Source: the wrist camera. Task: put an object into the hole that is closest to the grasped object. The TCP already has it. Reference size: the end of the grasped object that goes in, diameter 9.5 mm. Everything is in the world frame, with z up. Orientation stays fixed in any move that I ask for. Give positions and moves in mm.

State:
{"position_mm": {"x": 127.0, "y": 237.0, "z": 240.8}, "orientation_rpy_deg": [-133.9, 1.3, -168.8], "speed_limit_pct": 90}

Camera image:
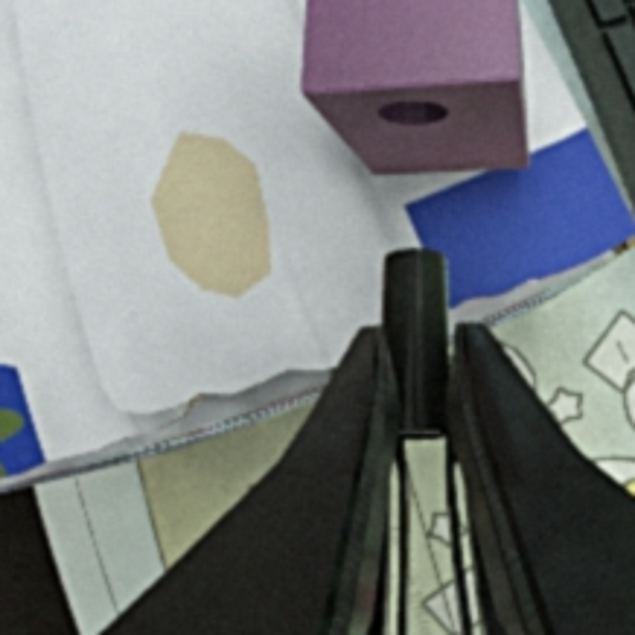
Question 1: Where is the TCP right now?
{"x": 127.0, "y": 237.0, "z": 240.8}
